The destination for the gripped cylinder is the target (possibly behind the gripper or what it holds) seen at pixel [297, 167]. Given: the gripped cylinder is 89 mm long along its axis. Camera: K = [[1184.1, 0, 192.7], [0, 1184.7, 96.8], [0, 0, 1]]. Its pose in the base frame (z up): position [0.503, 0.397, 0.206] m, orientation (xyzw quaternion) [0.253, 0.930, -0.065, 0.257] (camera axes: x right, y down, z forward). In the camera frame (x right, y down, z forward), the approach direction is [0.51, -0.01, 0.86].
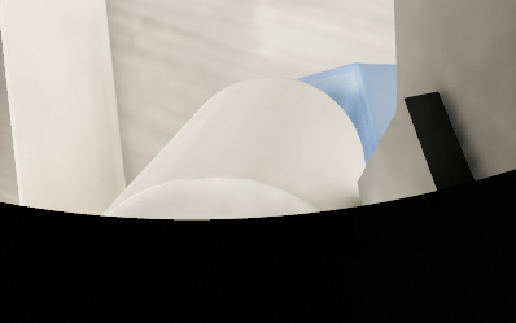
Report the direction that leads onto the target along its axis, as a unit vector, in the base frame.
[0.00, 0.00, -1.00]

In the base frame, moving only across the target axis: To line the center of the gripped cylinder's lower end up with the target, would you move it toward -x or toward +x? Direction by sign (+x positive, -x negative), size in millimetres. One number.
0.4

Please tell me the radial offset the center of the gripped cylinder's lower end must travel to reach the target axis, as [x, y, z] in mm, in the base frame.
[0.4, 0.3, 0.0]

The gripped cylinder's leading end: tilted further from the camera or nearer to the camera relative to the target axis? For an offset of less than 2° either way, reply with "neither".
further

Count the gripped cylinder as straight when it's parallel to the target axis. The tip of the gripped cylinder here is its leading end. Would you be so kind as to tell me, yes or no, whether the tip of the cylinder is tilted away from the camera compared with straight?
Yes

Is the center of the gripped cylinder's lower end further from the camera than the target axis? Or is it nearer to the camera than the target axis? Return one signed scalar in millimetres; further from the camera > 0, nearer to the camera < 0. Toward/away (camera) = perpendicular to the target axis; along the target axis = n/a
-0.2

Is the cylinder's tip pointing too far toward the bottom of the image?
No

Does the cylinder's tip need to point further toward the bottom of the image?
Yes

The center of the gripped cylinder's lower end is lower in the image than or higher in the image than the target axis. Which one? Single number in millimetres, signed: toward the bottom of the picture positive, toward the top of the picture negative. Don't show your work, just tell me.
-0.5
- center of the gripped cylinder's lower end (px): (271, 168)
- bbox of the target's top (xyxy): [204, 59, 400, 268]
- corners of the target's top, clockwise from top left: (204, 103), (358, 59), (400, 238), (240, 268)
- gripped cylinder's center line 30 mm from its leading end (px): (259, 206)
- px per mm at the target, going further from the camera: 5.5
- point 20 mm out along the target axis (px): (239, 175)
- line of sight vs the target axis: 26°
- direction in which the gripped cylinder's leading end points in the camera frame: [0.12, -0.11, 0.99]
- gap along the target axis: 9.9 mm
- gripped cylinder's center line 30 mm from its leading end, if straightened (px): (170, 181)
